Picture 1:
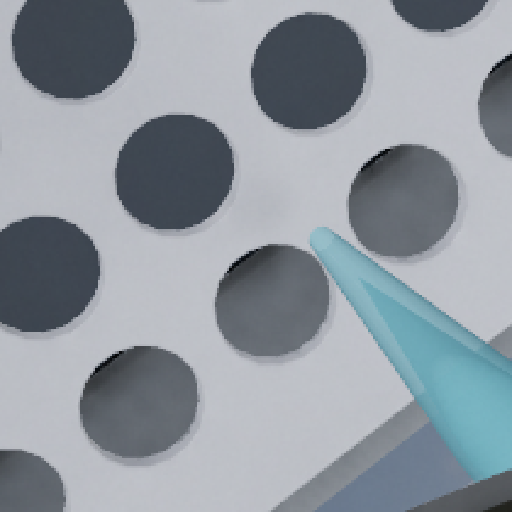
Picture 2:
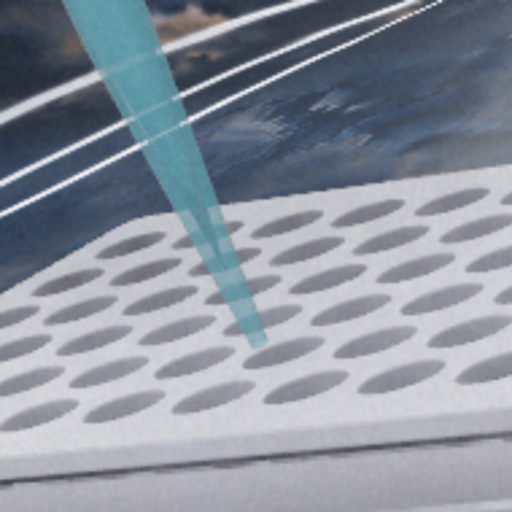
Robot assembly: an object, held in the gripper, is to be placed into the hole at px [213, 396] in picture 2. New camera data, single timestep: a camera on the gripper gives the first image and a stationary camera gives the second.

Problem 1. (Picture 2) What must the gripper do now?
Tilt the object's back end 6.0° right and 8.9° away from the camera, pivoting on its leading end. Move the object 5.3 mm left. Then push it straight in.
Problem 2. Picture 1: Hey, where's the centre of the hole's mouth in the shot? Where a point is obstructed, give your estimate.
(276, 304)
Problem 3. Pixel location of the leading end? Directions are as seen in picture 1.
(320, 238)
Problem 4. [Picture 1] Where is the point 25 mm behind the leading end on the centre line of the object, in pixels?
(467, 387)
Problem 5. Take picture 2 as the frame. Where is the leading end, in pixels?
(260, 344)
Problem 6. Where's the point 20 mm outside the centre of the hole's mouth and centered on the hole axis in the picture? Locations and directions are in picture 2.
(143, 182)
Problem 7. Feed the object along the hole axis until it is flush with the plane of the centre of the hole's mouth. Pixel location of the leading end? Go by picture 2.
(271, 380)
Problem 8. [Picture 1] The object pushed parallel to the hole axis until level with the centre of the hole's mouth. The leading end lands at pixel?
(310, 227)
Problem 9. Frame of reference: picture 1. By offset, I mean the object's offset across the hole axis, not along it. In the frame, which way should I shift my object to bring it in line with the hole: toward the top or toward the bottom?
bottom
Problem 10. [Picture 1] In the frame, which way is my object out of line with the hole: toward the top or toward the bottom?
top
